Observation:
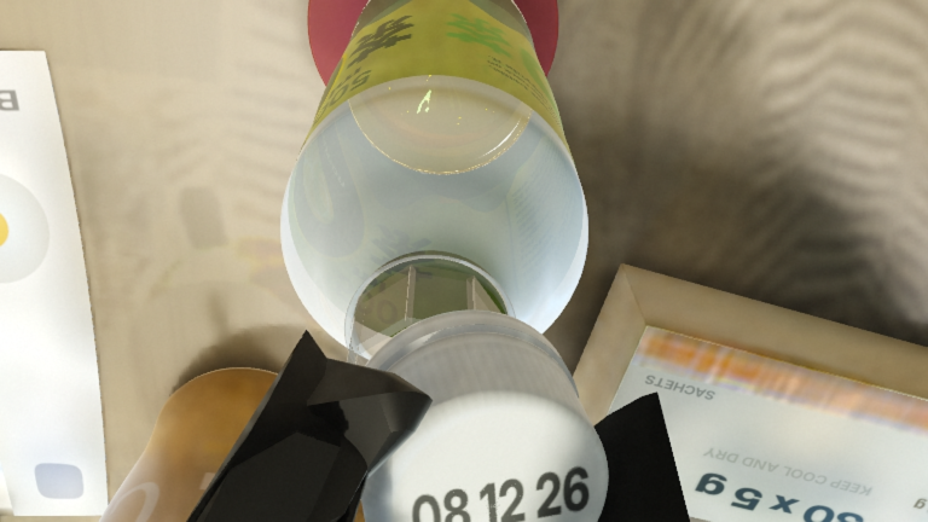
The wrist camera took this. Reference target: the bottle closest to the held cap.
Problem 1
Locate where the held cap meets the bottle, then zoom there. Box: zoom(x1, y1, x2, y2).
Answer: zoom(260, 52, 730, 522)
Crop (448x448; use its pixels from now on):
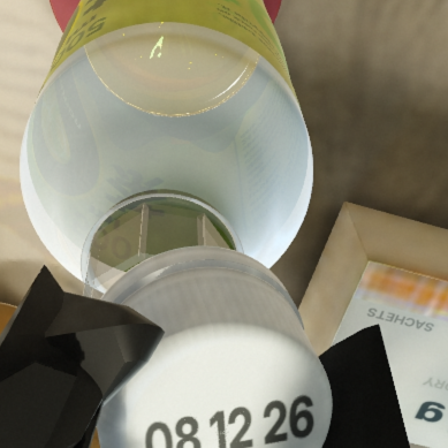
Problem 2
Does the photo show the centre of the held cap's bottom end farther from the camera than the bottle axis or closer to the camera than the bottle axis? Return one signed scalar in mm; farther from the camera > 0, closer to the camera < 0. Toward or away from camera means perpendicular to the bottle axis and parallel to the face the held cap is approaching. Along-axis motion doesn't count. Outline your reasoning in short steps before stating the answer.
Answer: Leading end at (190, 341), bottle at (158, 325)
Gap along the axis ≈ 8.5 mm
Pushed straight on, it lands at (190, 309)
Its miss has a component of 16.7 px closer to the camera
Scale that way ≈ 5.33 px/mm
Offset = 16.7 / 5.33 = 3.1 mm
So: -3.1
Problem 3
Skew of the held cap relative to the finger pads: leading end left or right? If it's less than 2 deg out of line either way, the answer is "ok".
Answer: ok
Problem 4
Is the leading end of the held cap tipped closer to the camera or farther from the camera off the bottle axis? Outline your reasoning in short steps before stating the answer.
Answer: If it were straight, the held cap would be seen about 36° from end-on
It's seen about 34° from end-on
Its back end leans 36 - 34 = 2° closer to the camera, so its leading end points farther from the camera
So: Farther
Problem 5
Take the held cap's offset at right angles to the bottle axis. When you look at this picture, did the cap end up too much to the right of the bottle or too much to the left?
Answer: right
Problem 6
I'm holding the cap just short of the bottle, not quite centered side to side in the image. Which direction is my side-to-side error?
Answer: Rightward.
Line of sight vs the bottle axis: 35 deg
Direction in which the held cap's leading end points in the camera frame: [-0.19, -0.39, 0.90]
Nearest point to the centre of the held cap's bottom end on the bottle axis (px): (156, 358)
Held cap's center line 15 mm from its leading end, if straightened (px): (191, 408)
